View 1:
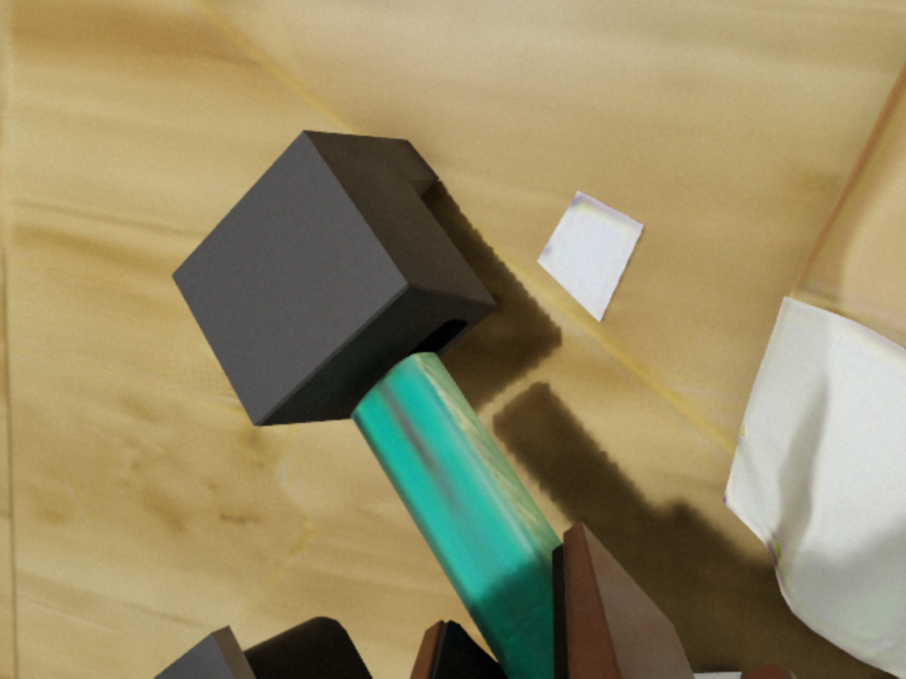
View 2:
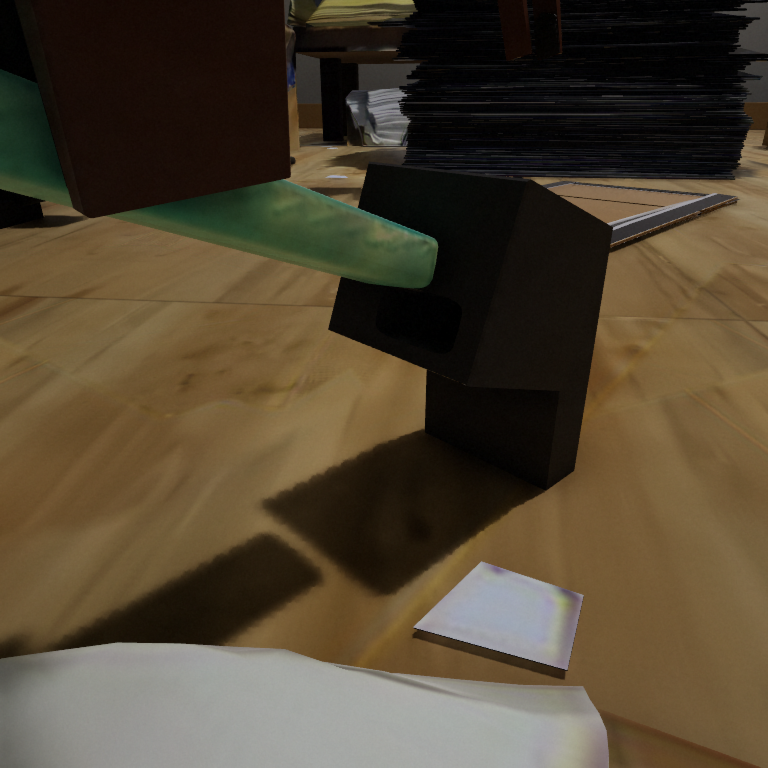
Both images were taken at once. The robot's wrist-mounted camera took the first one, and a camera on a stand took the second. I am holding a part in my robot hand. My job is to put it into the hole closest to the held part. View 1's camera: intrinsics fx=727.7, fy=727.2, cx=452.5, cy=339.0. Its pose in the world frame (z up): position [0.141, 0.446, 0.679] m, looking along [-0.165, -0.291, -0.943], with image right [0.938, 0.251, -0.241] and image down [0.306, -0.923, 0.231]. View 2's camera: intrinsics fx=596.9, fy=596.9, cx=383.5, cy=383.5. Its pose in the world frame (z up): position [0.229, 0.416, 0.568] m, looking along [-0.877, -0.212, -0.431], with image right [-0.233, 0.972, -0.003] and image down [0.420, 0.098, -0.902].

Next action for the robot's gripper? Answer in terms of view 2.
Turn the part 7° clockwise, as seen from its back end. Shift the part 10.8 mm down in the image and 5.6 mm towards the camera. Then push it straight in.

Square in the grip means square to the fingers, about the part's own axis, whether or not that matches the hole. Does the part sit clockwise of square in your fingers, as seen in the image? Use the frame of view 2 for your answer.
No
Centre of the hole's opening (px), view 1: (424, 351)
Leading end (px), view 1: (388, 379)
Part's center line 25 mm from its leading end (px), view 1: (450, 476)
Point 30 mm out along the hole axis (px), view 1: (498, 462)
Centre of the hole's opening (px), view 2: (416, 317)
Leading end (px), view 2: (399, 261)
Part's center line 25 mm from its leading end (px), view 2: (311, 234)
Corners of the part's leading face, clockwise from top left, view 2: (367, 234), (443, 238), (433, 291), (359, 281)
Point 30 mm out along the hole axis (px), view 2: (310, 298)
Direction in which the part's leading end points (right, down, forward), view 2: [0.66, 0.05, 0.75]
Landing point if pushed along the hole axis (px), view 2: (408, 264)
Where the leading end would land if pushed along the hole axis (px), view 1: (381, 367)

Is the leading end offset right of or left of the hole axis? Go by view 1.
Left

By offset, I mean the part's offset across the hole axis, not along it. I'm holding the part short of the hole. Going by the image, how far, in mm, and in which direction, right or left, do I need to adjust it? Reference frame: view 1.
9.8 mm, right
